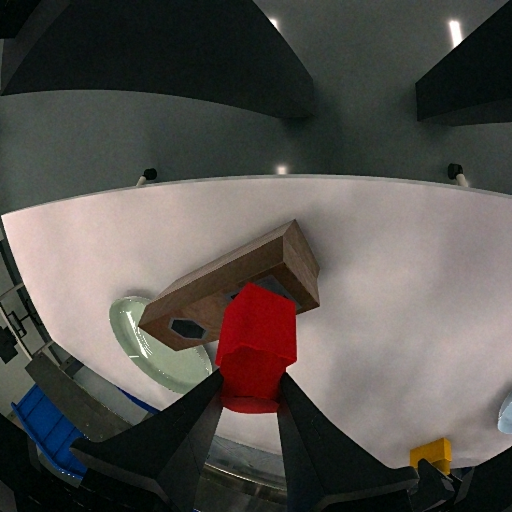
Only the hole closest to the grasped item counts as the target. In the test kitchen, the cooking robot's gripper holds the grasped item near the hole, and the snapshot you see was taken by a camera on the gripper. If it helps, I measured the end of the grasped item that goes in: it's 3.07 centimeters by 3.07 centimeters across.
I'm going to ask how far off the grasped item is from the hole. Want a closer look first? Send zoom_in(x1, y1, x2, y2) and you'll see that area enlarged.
zoom_in(140, 210, 360, 430)
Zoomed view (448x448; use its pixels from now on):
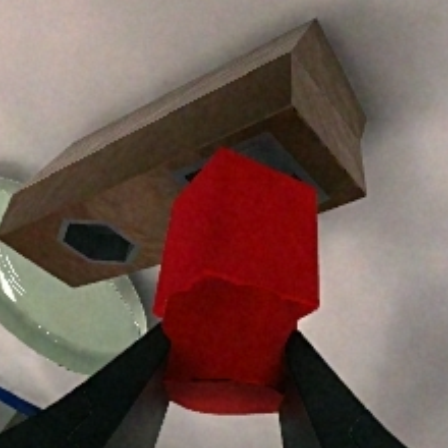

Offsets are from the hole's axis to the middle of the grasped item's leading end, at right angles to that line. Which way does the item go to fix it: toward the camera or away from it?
Away from the camera, 12.8 mm.

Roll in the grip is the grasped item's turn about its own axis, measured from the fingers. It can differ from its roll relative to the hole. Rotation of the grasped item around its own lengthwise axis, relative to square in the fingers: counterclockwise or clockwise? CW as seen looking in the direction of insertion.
clockwise

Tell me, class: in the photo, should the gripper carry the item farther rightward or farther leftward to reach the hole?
It should carry it farther rightward.

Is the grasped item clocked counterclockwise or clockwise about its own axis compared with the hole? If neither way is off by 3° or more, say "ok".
counterclockwise

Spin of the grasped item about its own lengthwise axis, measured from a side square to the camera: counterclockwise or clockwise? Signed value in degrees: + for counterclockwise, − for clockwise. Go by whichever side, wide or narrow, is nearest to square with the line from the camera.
-28

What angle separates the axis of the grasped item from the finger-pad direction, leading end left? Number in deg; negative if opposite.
0

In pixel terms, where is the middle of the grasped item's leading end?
(242, 196)

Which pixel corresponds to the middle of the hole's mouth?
(251, 187)

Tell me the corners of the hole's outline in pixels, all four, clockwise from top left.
(182, 176), (265, 141), (317, 197), (239, 225)

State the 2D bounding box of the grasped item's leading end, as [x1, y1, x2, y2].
[171, 145, 318, 238]

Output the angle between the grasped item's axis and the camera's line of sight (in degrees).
52°

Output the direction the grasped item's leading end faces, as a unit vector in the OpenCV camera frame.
[0.07, -0.65, 0.76]

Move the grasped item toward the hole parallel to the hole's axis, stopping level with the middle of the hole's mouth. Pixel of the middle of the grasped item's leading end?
(245, 160)
